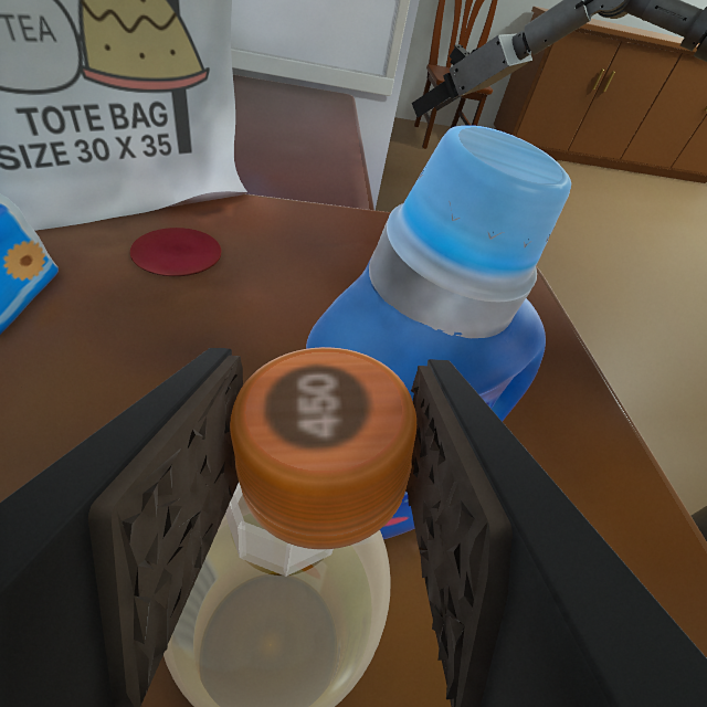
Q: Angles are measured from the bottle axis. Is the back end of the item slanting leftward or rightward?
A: It slants leftward.
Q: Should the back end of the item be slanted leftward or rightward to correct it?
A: It should be slanted rightward.
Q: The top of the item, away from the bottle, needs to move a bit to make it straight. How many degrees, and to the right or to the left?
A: 7° to the right
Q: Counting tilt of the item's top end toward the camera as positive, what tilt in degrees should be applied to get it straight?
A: 2°
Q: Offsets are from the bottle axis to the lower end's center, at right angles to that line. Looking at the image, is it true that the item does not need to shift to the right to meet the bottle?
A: Yes
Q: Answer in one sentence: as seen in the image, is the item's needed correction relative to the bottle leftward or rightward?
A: Its needed correction is leftward.
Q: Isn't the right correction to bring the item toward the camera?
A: Yes
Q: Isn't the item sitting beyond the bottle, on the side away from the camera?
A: Yes
